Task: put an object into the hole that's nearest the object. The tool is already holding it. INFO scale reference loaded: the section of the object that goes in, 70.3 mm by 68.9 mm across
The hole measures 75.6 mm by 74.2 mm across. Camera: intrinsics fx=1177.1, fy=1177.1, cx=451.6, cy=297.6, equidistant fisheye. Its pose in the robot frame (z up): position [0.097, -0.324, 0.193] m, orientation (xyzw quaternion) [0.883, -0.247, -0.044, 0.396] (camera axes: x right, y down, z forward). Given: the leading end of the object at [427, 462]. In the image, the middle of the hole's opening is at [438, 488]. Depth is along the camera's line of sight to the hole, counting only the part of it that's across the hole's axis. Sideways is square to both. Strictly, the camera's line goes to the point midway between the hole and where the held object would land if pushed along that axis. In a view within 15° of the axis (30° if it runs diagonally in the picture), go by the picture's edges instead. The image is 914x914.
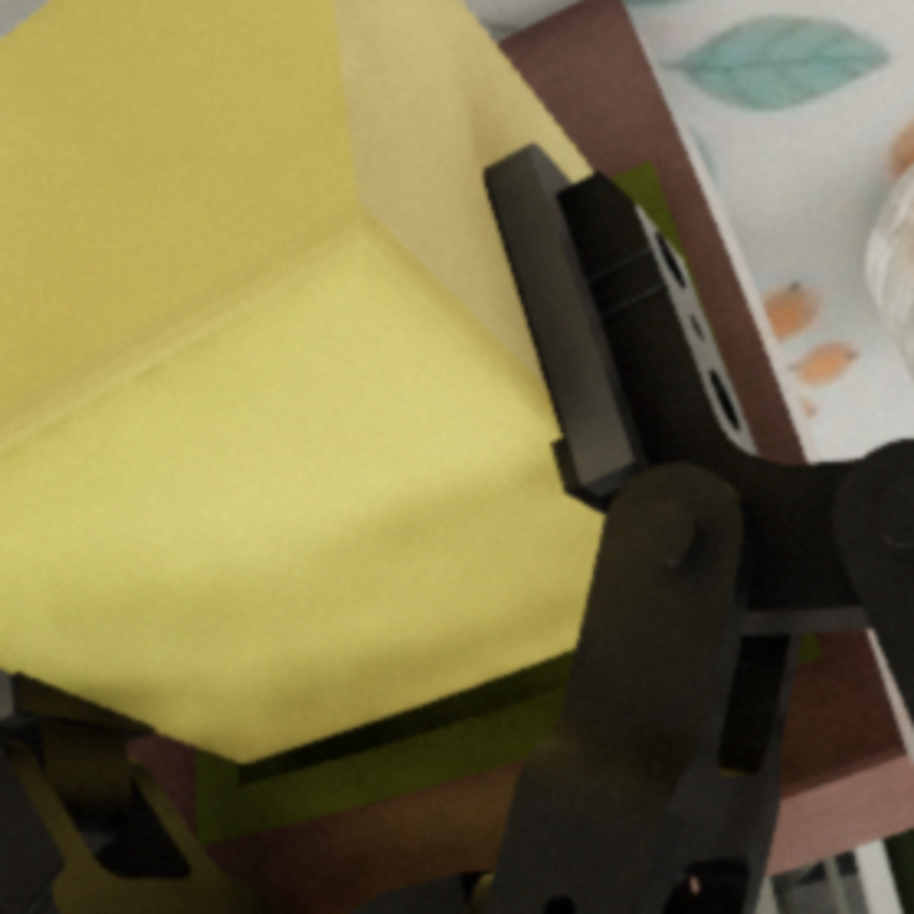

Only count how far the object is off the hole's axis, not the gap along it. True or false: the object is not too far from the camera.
True
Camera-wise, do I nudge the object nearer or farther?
farther
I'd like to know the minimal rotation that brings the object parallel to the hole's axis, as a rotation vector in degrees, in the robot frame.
[-2, 0, -4]
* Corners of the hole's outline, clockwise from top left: [231, 390], [618, 211], [744, 623], [238, 787]
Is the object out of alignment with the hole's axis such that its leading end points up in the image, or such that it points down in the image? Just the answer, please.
Up
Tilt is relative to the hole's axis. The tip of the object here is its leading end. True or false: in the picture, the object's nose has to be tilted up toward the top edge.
False
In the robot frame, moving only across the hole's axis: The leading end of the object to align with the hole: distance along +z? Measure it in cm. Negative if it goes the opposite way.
-0.31
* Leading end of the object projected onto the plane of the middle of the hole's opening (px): [463, 496]
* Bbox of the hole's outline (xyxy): [231, 211, 744, 787]
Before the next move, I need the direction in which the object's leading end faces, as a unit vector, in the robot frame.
[0.07, -1.00, -0.04]
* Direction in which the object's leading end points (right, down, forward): [0.53, 0.51, 0.68]
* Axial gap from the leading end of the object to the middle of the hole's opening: 1.07 cm
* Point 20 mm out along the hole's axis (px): [367, 421]
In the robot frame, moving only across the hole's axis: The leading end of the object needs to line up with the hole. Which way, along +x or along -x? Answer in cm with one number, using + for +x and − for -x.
-0.37
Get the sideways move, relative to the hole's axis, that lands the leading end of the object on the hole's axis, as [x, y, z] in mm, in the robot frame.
[-3.7, 0.0, -3.1]
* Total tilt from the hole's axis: 4°
